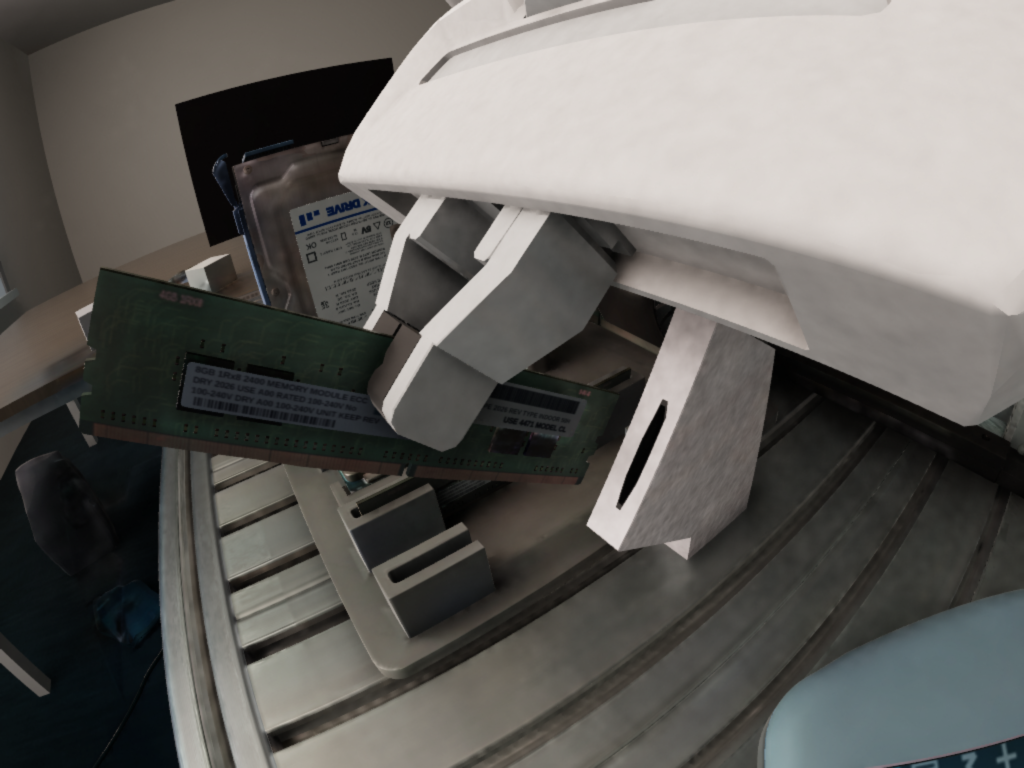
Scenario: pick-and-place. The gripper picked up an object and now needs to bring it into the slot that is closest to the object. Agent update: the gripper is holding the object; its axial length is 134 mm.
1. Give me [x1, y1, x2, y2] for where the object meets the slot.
[160, 130, 750, 720]
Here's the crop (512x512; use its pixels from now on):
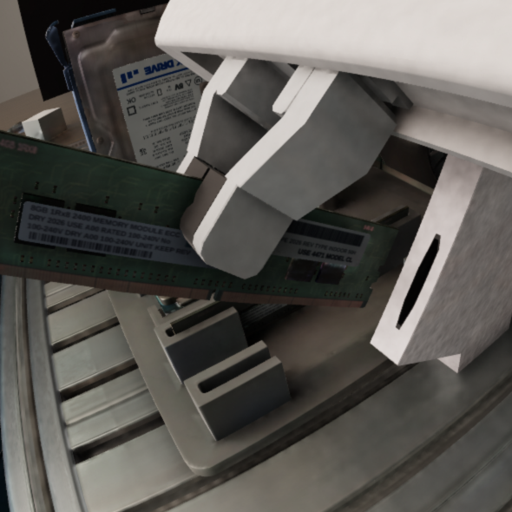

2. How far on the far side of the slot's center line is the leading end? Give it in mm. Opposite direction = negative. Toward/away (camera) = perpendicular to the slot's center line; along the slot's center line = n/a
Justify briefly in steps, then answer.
Leading end at [380, 268], slot at [418, 283]
Gap along the axis ≈ 1.0 mm
Pushed straight in, it lands at [382, 268]
Its miss has a component of 36.6 px further from the camera
Scale that way ≈ 2.32 px/mm
Offset = 36.6 / 2.32 = 15.8 mm
So: 15.8

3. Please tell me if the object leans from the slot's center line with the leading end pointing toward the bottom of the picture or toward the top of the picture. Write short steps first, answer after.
Leading end at [380, 268]
50 mm back along its center line: [264, 251]
If it were straight, that would be at [262, 257]
The difference has a component of 6.0 px toward the top of the picture
At about 3.65 px/mm, that's 6.0 / 3.65 = 1.6 mm
Its tail end leans asin(1.6 / 50) = 2° that way, so its leading end points toward the bottom of the picture
So: Down

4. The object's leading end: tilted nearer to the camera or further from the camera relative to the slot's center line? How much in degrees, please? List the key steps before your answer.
Leading end at [380, 268]
50 mm back along its center line: [264, 251]
If it were straight, that would be at [262, 257]
The difference has a component of 1.3 px nearer to the camera
At about 2.07 px/mm, that's 1.3 / 2.07 = 0.6 mm
Its tail end leans asin(0.6 / 50) = 1° that way, so its leading end points further from the camera
So: 1° further

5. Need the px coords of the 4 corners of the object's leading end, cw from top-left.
[396, 227], [399, 229], [364, 308], [362, 306]

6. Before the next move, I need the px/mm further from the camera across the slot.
2.5

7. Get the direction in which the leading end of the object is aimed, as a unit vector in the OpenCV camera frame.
[0.75, 0.17, 0.64]
